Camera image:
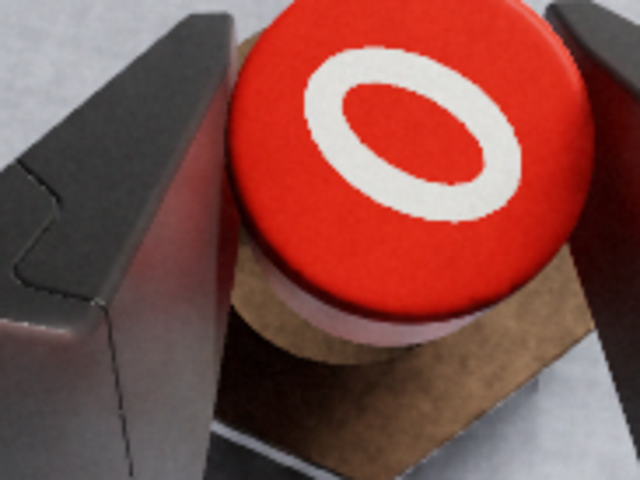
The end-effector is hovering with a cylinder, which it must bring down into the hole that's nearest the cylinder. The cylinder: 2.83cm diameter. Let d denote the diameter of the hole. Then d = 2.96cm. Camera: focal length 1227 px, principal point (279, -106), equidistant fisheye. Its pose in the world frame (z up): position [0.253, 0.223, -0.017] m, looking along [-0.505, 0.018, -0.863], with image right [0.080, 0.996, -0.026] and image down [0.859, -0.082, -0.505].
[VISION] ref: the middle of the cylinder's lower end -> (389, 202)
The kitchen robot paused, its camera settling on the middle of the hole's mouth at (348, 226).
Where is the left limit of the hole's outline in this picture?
(208, 227)

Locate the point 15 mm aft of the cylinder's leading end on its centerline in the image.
(400, 171)

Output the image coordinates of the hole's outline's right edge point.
(487, 223)

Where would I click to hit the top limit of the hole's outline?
(346, 97)

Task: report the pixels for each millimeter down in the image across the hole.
9.0

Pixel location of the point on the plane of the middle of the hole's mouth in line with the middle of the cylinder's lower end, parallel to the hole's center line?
(383, 231)

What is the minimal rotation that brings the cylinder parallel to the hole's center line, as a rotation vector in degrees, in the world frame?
[0, -6, 0]

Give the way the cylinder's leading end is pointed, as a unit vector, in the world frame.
[-0.10, 0.01, -0.99]

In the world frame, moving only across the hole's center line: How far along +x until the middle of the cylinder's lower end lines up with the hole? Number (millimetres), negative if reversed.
-0.9

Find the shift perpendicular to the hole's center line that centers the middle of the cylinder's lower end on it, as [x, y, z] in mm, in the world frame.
[-0.9, -3.6, 0.0]

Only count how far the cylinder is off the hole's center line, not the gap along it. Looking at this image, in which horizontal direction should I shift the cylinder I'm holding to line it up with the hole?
To the left.

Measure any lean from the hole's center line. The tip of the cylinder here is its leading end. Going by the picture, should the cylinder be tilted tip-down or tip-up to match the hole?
tip-down

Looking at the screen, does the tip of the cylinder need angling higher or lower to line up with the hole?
Lower
